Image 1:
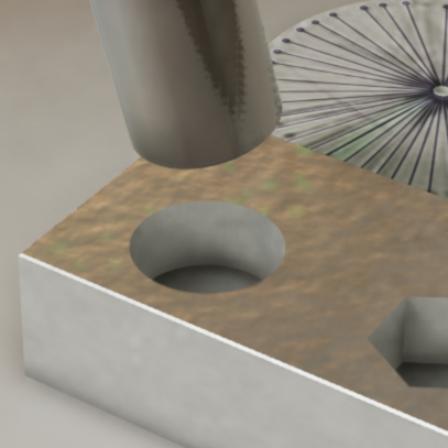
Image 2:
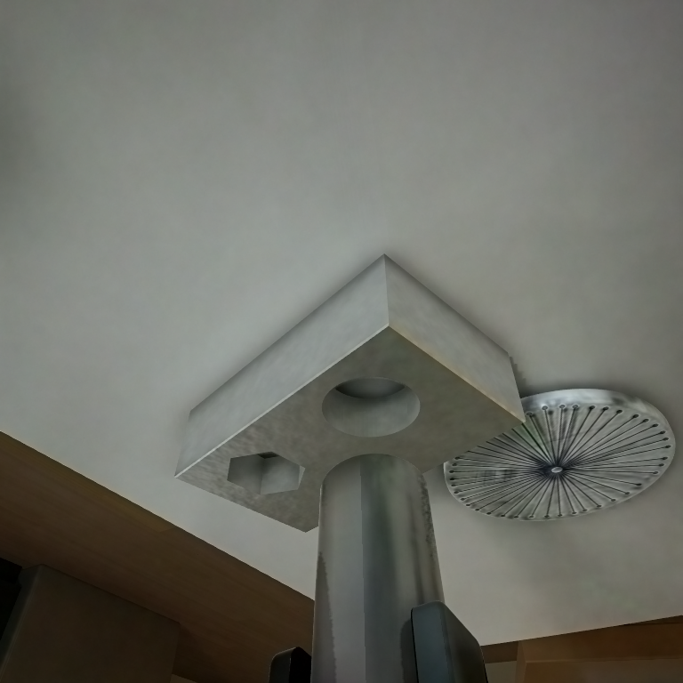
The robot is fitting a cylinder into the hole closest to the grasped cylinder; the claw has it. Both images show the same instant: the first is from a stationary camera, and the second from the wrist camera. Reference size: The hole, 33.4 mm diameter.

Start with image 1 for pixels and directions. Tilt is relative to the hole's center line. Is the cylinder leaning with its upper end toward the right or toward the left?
Its upper end is leaning toward the left.
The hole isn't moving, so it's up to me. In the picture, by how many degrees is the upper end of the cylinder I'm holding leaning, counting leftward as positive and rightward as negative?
12°
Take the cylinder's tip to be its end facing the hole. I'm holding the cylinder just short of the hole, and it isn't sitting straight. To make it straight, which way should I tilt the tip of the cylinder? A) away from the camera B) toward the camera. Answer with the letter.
B
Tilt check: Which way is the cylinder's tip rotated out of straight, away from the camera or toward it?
The tip is rotated 2° away from the camera.
